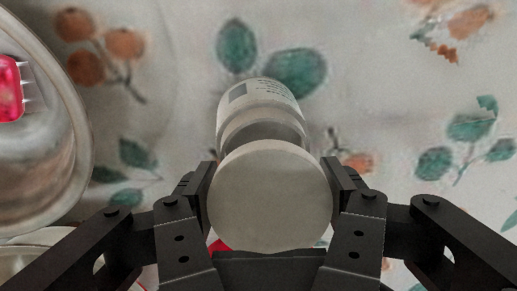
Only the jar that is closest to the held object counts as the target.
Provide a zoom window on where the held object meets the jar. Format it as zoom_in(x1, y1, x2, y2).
zoom_in(220, 80, 400, 260)
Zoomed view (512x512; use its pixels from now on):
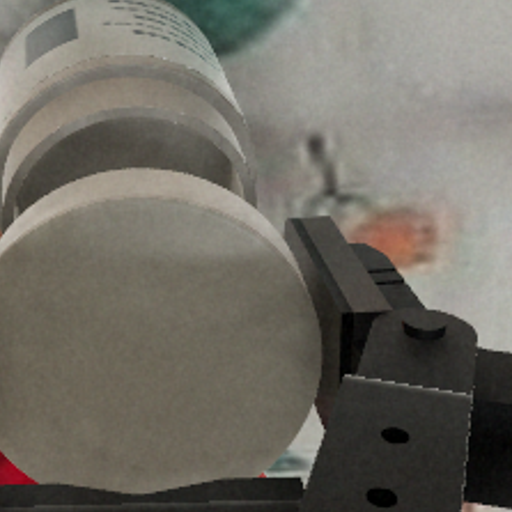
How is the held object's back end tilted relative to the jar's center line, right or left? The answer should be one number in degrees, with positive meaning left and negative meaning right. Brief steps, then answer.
Leading end at (141, 325)
10 mm back along its center line: (141, 358)
If it were straight, that would be at (148, 370)
The difference has a component of 5.3 px left
At about 6.95 px/mm, that's 5.3 / 6.95 = 0.8 mm
Its back end leans asin(0.8 / 10) = 5° that way, so its leading end points right
So: 5
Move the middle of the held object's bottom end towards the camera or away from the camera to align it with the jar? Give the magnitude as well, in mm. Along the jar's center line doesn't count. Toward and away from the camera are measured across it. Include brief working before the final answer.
Leading end at (141, 325), jar at (130, 221)
Gap along the axis ≈ 19.0 mm
Pushed straight on, it lands at (128, 253)
Its miss has a component of 31.4 px away from the camera
Scale that way ≈ 4.85 px/mm
Offset = 31.4 / 4.85 = 6.5 mm
So: Towards, 6.5 mm
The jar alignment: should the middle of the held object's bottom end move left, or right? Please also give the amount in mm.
Right, 1.2 mm
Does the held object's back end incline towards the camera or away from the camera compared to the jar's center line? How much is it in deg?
Towards, 13°
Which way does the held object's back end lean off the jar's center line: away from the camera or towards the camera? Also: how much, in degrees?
Towards, 13°
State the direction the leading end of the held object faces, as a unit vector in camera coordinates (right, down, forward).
[0.03, -0.33, 0.94]
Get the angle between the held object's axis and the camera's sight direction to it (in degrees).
28°
